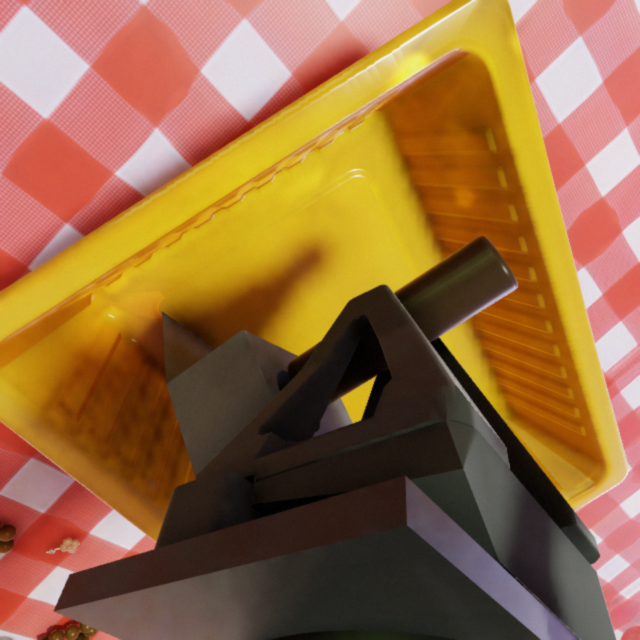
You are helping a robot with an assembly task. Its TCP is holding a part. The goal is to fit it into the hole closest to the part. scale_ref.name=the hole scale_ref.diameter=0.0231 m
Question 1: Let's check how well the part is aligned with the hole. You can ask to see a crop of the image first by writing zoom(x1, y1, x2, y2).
zoom(200, 220, 480, 500)
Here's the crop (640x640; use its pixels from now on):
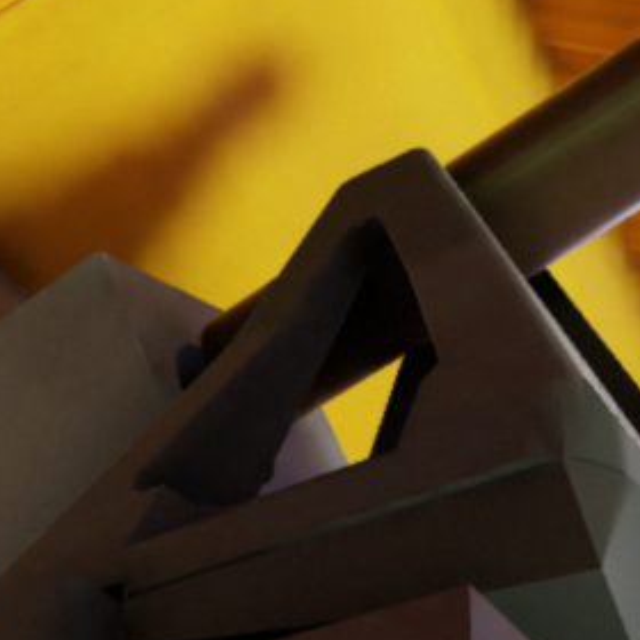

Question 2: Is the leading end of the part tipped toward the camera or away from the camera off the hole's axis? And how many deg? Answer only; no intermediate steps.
away, 2 degrees

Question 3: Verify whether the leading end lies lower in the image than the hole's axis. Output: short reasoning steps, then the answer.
Leading end at [237, 381], hole at [226, 412]
Gap along the axis ≈ 3.2 mm
Pushed straight in, it lands at [219, 392]
Its miss has a component of 20.3 px up in the image
Scale that way ≈ 6.94 px/mm
Offset = 20.3 / 6.94 = 2.9 mm
So: no

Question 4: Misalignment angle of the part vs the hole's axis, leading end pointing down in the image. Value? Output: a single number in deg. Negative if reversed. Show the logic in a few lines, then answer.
Leading end at [237, 381]
50 mm back along its center line: [531, 192]
If it were straight, that would be at [530, 188]
The difference has a component of 4.1 px down in the image
At about 7.46 px/mm, that's 4.1 / 7.46 = 0.5 mm
Its back end leans asin(0.5 / 50) = 1° that way, so its leading end points up in the image
So: -1

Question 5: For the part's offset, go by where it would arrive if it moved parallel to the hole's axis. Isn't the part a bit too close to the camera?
No

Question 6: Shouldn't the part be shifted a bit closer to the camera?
Yes

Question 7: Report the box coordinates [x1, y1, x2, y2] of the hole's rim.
[175, 343, 274, 484]

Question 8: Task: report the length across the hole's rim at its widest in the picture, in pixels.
163 px

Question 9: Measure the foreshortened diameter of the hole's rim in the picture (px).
56 px

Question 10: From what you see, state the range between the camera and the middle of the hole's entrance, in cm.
17.2 cm

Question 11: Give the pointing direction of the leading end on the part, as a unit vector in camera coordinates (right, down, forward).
[-0.80, 0.54, 0.27]
